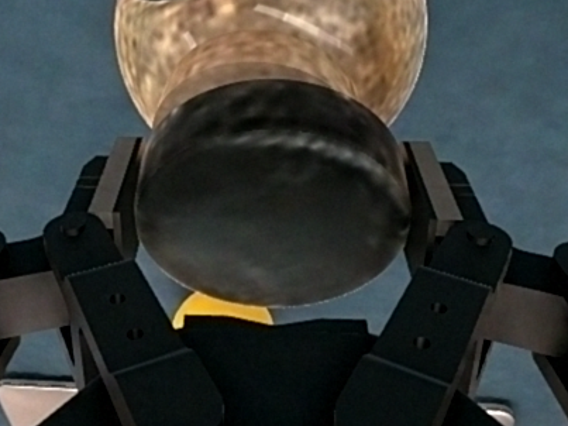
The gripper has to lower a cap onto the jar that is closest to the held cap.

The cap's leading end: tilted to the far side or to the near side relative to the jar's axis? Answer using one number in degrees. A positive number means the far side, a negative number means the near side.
-1

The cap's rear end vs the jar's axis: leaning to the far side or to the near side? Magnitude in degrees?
1° to the far side

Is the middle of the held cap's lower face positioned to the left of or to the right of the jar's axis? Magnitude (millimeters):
4.1 mm right

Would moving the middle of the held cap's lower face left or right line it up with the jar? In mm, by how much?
4.1 mm left

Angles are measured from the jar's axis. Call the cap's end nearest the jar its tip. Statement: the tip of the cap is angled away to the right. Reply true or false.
false

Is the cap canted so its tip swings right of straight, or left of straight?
Left

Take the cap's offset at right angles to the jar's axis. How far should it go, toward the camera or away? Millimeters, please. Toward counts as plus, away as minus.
+3.8 mm

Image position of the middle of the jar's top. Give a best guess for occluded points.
(256, 147)

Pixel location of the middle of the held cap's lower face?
(270, 179)

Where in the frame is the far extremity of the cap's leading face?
(262, 259)

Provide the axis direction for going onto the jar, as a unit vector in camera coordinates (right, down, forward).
[0.11, -0.64, 0.76]

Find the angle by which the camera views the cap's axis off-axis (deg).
46

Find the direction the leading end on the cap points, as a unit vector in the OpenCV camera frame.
[0.05, -0.66, 0.75]

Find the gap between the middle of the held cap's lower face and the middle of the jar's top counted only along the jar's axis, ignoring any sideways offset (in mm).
6.7

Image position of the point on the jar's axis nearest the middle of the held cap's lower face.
(255, 166)

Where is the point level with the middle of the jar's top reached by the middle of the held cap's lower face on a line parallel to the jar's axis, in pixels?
(272, 160)
